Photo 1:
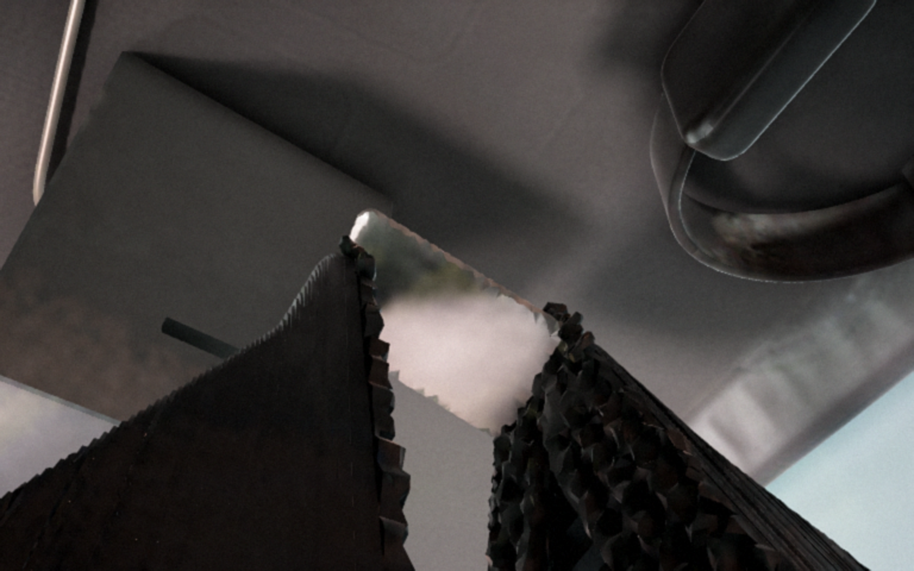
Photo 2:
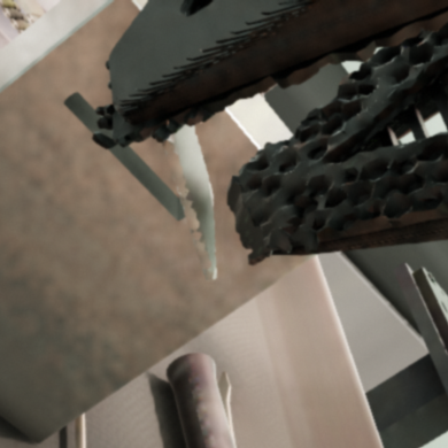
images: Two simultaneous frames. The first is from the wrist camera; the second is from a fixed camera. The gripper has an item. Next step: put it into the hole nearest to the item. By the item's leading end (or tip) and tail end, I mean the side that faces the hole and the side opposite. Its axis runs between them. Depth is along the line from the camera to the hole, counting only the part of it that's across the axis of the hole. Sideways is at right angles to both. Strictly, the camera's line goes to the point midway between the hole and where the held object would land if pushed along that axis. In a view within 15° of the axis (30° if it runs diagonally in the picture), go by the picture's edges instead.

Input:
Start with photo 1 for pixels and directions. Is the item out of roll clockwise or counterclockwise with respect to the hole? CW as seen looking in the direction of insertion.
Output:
clockwise
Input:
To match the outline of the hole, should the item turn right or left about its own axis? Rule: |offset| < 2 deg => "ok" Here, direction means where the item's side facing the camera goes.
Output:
right
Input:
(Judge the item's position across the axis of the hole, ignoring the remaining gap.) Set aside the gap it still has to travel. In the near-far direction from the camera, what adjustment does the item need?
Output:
Move it farther from the camera.
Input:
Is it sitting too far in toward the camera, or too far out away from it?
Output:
Too far in toward the camera
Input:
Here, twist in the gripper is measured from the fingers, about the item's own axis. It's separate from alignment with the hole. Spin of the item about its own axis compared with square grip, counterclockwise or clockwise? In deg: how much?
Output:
24.5 deg clockwise
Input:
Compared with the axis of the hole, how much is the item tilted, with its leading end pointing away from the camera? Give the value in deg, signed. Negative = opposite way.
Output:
-3.4
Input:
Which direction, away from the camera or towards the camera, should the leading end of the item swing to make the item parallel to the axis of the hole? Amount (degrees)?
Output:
3.4 deg away
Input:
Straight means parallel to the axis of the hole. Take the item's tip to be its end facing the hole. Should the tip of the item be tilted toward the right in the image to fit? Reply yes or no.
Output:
no
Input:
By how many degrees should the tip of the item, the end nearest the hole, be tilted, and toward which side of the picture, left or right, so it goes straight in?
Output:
15.4° to the left
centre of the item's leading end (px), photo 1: (405, 383)
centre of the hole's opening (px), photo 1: (253, 363)
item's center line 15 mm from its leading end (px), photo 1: (450, 295)
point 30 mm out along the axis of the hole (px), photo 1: (348, 251)
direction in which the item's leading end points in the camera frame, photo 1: [-0.39, 0.78, 0.49]
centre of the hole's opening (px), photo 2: (130, 159)
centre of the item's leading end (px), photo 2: (187, 120)
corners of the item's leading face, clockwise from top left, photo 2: (157, 36), (169, 34), (213, 191), (203, 193)
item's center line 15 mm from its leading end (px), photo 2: (189, 189)
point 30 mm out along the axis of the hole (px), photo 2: (120, 239)
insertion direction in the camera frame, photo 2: [-0.13, -0.54, 0.83]
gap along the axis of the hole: 32 mm
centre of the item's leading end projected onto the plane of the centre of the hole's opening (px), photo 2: (187, 49)
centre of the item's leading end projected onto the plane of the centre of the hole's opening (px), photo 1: (287, 496)
